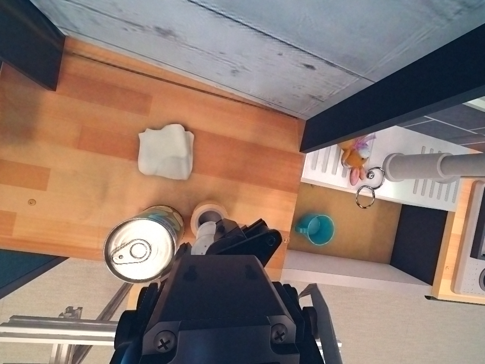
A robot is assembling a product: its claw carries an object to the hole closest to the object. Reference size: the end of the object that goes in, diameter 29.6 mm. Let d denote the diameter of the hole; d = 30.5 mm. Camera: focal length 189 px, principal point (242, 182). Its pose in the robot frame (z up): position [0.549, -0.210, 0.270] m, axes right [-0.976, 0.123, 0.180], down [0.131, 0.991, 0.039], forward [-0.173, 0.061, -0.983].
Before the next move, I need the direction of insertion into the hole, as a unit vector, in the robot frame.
[0.00, 0.00, -1.00]
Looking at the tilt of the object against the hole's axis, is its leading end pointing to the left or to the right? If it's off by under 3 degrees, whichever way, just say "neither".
neither
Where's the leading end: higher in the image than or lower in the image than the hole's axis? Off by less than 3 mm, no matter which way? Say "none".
Lower
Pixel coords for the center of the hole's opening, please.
(210, 222)
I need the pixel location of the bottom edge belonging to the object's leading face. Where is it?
(210, 248)
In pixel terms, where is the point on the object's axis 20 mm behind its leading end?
(210, 240)
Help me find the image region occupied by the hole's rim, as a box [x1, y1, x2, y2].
[197, 210, 222, 235]
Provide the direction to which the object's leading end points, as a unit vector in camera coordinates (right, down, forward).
[-0.16, -0.01, 0.99]
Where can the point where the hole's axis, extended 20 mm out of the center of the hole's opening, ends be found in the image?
(210, 227)
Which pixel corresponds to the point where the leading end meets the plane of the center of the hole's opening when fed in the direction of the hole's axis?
(210, 227)
